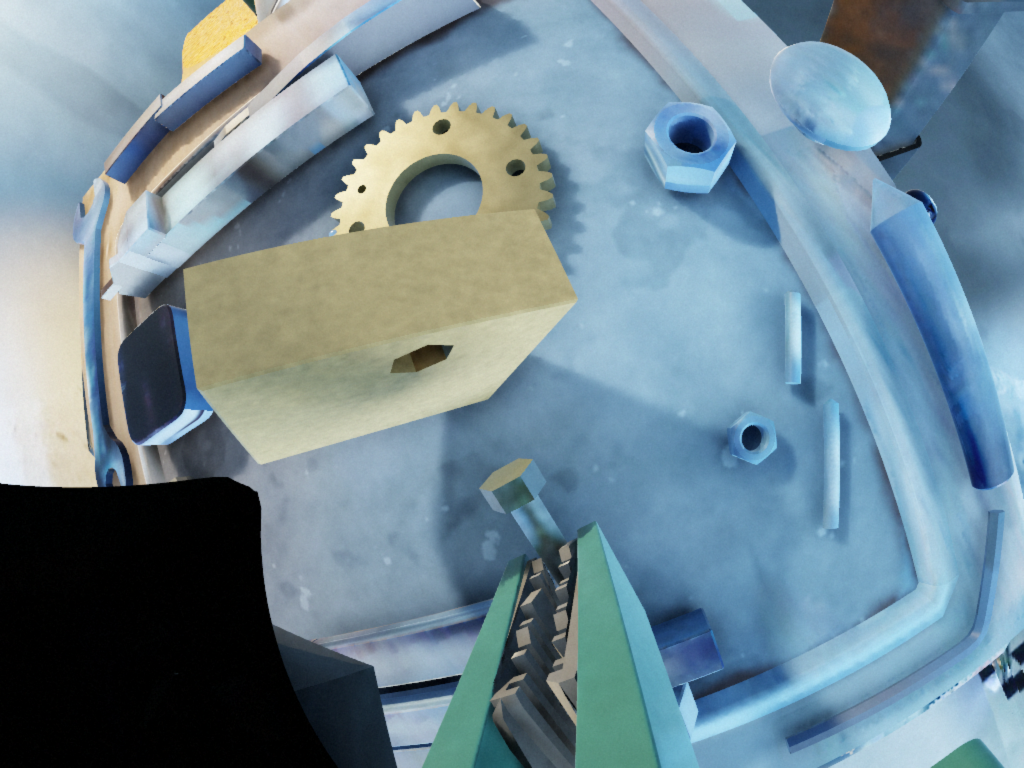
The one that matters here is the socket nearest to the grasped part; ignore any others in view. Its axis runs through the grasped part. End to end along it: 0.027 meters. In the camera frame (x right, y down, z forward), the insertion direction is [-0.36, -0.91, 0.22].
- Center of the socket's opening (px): (421, 359)
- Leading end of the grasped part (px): (505, 474)
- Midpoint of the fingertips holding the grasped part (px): (578, 591)
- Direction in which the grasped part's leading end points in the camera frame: [-0.50, -0.85, -0.15]
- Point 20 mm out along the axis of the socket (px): (457, 458)
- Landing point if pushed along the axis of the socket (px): (457, 346)
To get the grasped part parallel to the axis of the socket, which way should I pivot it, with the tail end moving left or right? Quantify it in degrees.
Left, 10.9°
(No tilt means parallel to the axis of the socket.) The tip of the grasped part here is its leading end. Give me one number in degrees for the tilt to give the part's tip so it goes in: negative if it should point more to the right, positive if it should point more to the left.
-10.9°
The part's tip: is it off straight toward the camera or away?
Toward, by 20.1°.
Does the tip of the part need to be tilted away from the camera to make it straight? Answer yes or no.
yes
